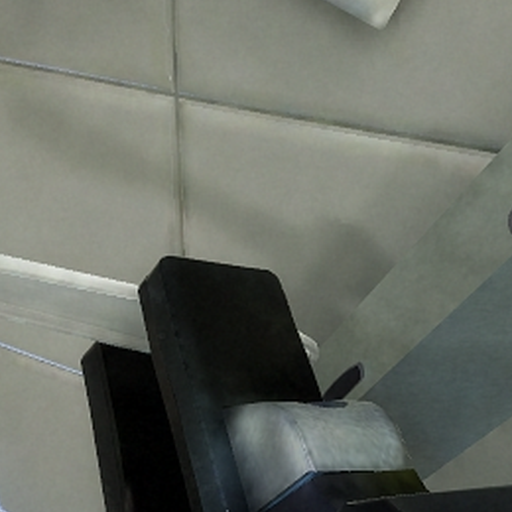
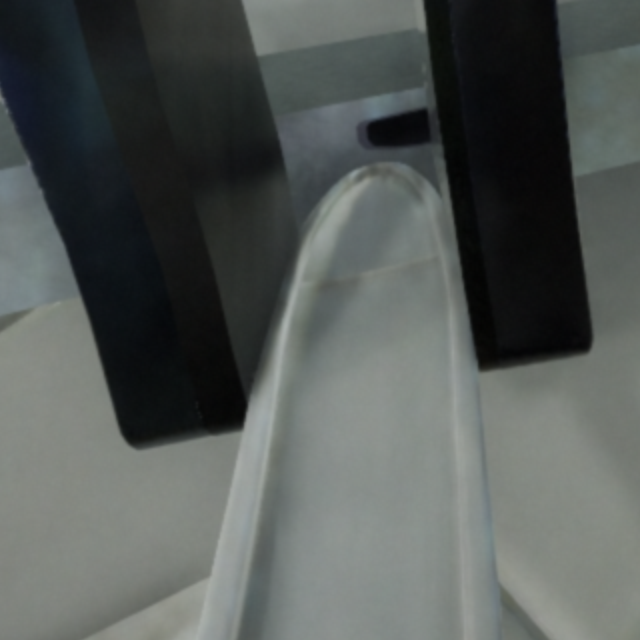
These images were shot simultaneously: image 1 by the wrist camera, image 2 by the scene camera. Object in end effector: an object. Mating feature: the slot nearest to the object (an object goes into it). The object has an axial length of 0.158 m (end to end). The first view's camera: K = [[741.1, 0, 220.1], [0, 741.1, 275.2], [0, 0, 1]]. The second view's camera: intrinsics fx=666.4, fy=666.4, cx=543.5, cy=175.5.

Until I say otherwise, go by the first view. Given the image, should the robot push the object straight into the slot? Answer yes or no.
No. Tilt the object's tail end 7° further from the camera, pivoting on its leading end. Shift the object 5.0 mm toward the bottom of the picture and 5.4 mm further from the camera. Then push it straight in.
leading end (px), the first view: [315, 357]
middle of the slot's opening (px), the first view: [337, 391]
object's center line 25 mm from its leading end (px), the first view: [186, 329]
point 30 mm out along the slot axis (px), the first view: [183, 361]
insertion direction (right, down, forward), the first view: [0.91, 0.22, 0.36]
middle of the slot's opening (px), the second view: [430, 124]
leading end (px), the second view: [376, 171]
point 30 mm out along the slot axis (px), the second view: [492, 245]
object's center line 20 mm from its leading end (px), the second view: [370, 256]
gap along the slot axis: 8.8 mm
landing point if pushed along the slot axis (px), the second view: [369, 142]
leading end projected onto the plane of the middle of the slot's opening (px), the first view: [358, 366]
